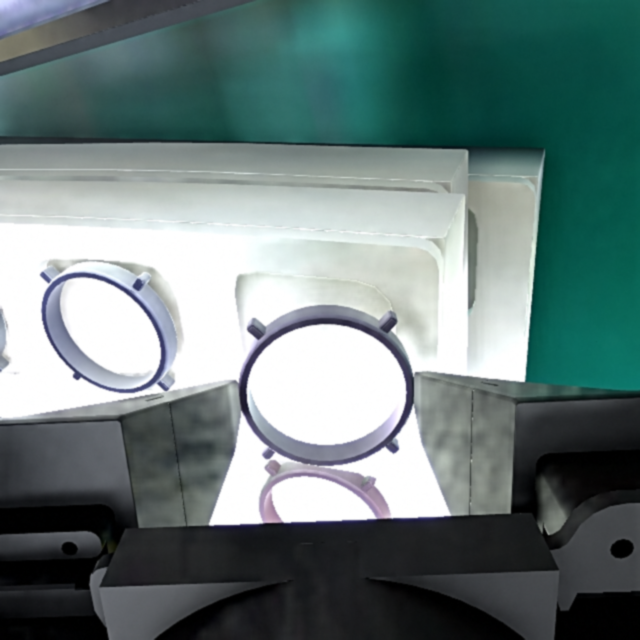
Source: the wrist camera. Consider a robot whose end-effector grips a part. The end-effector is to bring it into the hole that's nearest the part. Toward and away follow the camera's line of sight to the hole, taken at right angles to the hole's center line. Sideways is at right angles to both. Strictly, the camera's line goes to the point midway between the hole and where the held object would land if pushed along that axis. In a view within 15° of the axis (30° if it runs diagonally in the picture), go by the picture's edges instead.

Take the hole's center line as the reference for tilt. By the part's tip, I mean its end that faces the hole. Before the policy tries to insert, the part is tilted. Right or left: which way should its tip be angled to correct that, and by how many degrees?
Right, 13 degrees
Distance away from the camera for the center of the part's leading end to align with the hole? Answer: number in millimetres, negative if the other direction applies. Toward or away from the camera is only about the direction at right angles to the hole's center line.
5.6
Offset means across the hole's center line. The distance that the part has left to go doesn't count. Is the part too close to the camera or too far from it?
Too close
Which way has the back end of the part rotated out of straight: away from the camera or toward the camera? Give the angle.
Toward the camera, 13°
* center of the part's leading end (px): (326, 381)
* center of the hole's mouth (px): (311, 356)
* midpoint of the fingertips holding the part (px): (331, 389)
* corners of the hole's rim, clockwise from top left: (219, 267), (396, 282), (398, 438), (242, 414)
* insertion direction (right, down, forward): [0.30, -0.50, 0.81]
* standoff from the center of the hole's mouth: 13.4 mm
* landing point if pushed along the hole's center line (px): (340, 354)
